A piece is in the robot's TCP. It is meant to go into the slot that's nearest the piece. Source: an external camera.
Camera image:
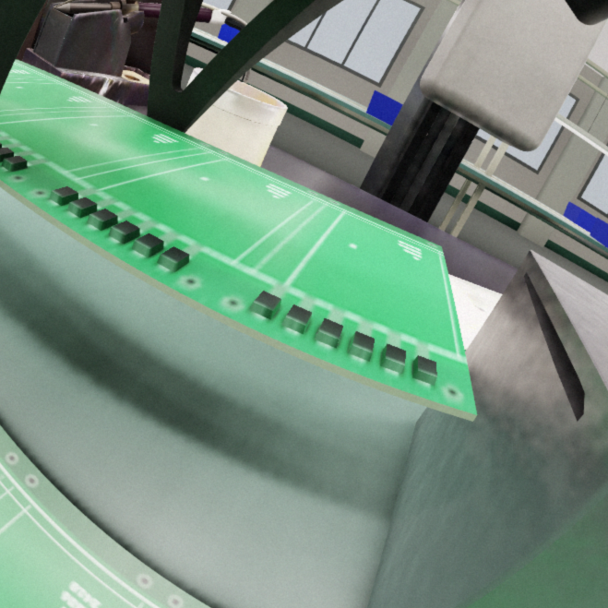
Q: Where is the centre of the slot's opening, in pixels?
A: (543, 320)

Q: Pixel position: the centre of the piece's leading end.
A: (451, 299)

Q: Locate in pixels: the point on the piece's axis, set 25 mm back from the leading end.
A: (345, 254)

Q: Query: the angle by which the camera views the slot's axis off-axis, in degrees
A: 71.3

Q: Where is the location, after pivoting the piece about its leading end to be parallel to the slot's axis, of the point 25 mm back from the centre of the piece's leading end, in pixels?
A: (352, 243)

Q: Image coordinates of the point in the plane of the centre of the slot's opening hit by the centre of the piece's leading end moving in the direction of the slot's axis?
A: (535, 345)

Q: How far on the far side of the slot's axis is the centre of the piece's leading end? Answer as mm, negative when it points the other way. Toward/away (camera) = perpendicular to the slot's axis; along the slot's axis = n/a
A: -4

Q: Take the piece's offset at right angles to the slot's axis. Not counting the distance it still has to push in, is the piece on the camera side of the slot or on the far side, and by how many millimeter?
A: On the camera side, 4 mm.

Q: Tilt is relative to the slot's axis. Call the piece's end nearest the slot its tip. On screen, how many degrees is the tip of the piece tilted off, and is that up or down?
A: 6.3°, up

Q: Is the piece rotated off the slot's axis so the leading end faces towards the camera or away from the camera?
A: Away

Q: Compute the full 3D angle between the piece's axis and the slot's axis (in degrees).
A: 10.1
